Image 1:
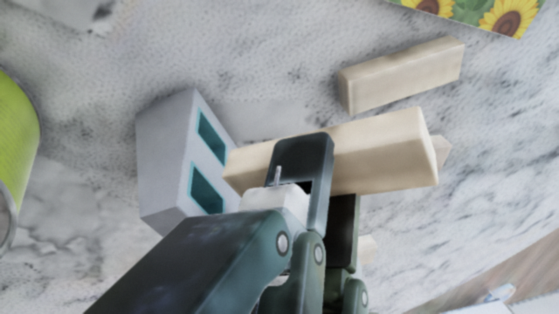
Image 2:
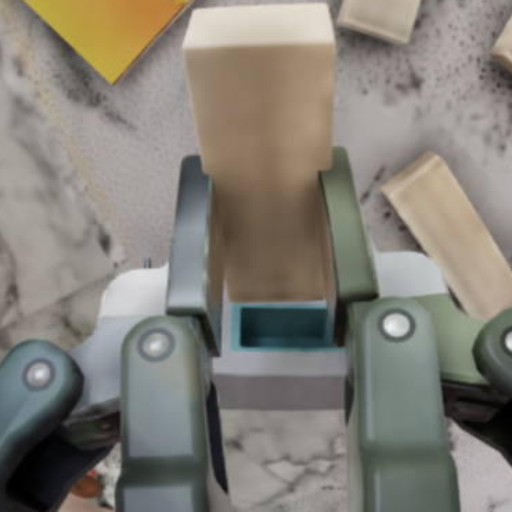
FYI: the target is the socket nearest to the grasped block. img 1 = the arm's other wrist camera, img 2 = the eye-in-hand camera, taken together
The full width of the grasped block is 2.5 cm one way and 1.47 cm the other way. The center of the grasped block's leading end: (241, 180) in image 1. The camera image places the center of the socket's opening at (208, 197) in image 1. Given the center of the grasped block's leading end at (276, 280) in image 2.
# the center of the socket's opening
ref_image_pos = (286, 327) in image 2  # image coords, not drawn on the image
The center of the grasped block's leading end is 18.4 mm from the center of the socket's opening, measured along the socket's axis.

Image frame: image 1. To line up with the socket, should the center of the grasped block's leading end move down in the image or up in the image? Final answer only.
down
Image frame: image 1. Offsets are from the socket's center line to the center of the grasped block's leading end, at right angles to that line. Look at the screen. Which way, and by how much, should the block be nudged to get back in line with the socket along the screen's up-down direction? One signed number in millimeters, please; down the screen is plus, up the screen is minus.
+2.4 mm
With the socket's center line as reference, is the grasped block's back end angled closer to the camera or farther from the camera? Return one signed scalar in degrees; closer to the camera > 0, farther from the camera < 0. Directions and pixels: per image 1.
15.1
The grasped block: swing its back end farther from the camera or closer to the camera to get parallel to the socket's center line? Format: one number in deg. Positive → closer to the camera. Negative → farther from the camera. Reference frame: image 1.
-15.1
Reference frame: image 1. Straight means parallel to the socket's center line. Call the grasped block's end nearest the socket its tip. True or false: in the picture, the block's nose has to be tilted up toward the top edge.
False
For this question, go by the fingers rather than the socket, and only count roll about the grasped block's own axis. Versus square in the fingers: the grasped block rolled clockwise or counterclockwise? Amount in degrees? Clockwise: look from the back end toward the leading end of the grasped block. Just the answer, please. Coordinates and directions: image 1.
2.4° clockwise
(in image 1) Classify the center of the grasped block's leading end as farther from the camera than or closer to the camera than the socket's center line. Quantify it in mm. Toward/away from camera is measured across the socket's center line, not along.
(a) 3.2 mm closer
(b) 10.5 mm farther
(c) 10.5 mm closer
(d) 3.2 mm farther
a
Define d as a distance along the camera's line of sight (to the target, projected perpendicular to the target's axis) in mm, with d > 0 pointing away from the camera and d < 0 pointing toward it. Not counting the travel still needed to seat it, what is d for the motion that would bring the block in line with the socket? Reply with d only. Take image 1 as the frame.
3.2
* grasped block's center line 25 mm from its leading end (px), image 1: (294, 171)
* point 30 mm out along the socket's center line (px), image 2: (294, 245)
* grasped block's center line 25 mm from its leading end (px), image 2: (272, 219)
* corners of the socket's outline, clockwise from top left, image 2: (240, 307), (328, 308), (334, 347), (239, 346)
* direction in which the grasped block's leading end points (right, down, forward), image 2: [0.03, 0.74, 0.67]
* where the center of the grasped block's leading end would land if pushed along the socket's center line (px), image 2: (272, 328)
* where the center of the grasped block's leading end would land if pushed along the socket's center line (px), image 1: (203, 193)
